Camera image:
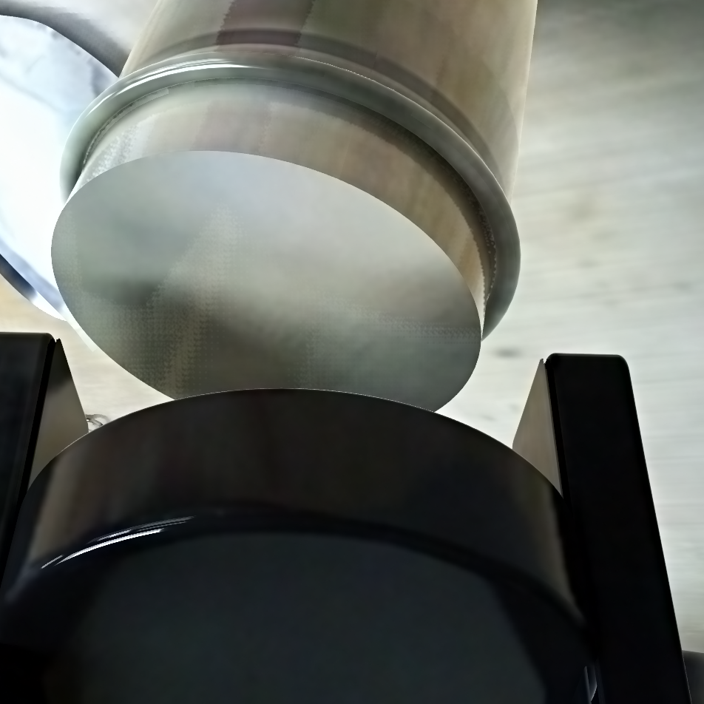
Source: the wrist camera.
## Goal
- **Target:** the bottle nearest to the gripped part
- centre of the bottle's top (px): [259, 314]
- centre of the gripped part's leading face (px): [296, 564]
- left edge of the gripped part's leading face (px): [17, 527]
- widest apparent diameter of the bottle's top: 442 px
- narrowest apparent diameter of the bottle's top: 264 px
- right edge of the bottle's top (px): [474, 374]
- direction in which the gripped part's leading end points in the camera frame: [0.04, -0.67, 0.74]
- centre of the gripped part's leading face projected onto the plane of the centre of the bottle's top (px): [345, 359]

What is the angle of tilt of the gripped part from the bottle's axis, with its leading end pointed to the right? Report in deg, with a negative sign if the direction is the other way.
-10

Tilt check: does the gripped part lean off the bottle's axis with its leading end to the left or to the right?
left

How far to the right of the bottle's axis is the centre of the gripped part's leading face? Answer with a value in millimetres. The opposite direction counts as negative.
9.7

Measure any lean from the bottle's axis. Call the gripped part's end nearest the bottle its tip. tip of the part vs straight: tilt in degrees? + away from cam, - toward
+8°

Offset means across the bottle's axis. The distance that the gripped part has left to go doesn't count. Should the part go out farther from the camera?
No

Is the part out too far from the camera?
Yes
